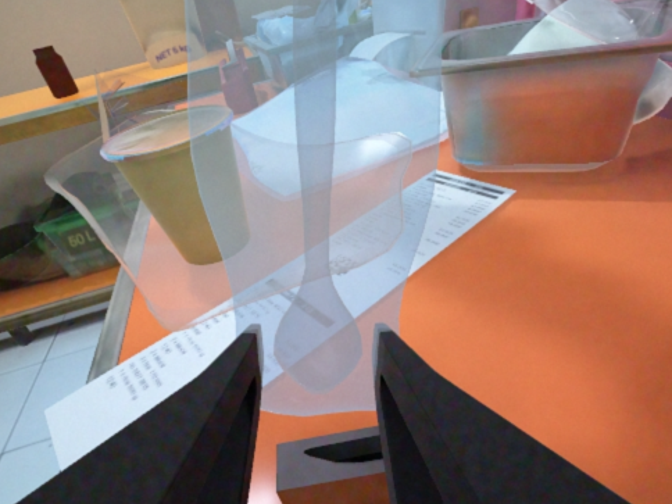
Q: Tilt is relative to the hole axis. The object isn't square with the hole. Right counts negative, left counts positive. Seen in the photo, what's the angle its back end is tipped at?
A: -11°

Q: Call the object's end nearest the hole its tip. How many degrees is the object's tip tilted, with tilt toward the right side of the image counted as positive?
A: -11°

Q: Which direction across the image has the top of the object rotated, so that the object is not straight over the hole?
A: Right

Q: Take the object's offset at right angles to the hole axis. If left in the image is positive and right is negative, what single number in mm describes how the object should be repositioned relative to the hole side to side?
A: -14.3 mm

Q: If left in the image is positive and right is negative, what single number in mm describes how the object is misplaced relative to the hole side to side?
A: +14.3 mm
